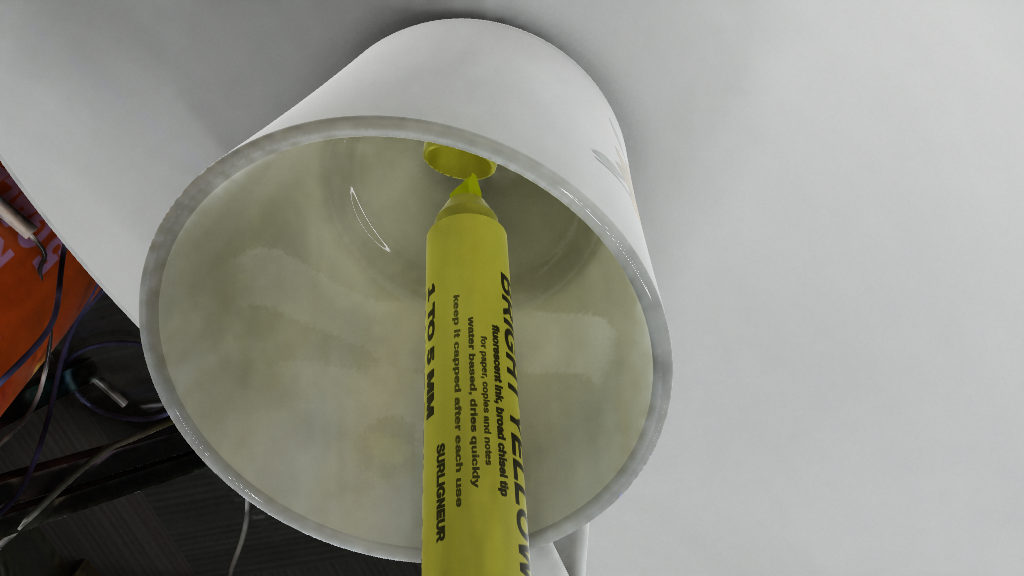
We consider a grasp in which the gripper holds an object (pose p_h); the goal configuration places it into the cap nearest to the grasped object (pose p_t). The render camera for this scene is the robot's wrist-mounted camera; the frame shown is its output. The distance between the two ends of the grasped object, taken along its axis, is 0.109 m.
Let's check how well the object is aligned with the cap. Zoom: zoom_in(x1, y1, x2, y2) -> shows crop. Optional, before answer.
zoom_in(370, 70, 610, 310)
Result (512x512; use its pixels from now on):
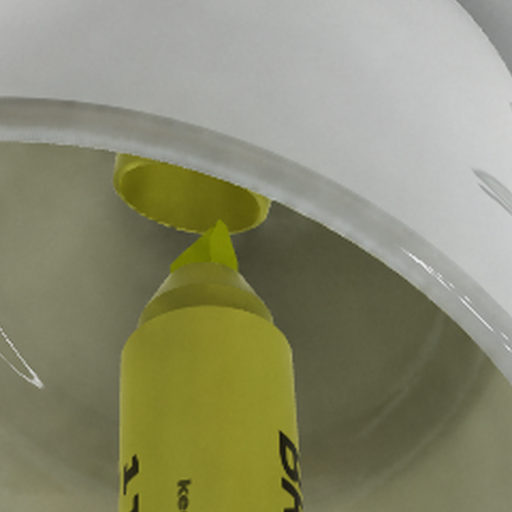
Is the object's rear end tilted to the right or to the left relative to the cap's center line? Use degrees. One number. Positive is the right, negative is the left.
10
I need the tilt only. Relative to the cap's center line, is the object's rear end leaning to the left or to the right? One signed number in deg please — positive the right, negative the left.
10
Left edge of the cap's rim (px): (118, 182)
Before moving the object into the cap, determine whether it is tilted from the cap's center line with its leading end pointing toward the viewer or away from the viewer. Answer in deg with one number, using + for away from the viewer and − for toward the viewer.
18
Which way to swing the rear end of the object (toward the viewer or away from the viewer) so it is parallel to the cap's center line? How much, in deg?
18° away
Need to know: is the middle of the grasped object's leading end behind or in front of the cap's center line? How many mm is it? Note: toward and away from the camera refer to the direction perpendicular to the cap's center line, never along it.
8 mm in front
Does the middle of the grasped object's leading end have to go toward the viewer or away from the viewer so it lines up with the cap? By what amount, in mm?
8 mm away
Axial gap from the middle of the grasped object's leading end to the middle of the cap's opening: 7 mm
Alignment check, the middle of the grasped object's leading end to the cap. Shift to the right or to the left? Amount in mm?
2 mm left
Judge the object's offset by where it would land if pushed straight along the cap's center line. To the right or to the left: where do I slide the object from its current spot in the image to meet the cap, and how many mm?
To the left, 2 mm
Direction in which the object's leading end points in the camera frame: [-0.05, -0.81, 0.58]
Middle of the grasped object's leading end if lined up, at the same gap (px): (176, 259)
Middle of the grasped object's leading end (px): (207, 230)
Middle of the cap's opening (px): (189, 198)
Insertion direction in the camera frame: [0.18, -0.93, 0.33]
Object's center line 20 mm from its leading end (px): (212, 393)
